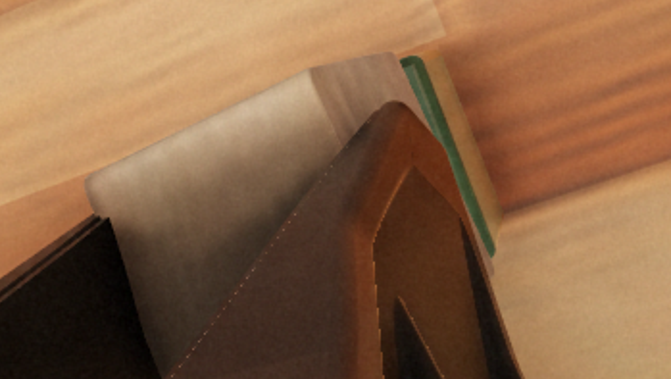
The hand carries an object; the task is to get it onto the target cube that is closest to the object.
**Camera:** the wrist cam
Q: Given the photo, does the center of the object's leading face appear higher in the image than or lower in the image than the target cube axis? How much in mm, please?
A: 0.4 mm higher
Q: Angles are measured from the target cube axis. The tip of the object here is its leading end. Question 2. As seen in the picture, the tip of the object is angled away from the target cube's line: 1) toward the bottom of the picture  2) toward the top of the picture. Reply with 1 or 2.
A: 2
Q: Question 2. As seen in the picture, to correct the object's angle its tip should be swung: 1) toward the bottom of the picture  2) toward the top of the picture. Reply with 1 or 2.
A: 1
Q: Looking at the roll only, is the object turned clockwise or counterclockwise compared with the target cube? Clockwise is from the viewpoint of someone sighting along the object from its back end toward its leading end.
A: counterclockwise
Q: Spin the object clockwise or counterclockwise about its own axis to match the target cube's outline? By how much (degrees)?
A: 4° clockwise
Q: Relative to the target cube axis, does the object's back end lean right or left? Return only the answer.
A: left
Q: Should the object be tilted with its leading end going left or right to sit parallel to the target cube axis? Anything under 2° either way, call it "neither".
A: left
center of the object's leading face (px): [341, 202]
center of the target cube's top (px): [360, 188]
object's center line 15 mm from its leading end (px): [296, 228]
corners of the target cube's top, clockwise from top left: [230, 122], [418, 51], [499, 259], [304, 322]
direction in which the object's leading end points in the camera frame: [0.42, -0.04, 0.91]
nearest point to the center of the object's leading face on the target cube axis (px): [343, 206]
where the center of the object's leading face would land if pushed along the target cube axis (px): [359, 186]
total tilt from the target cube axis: 10°
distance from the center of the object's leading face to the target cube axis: 0.4 mm
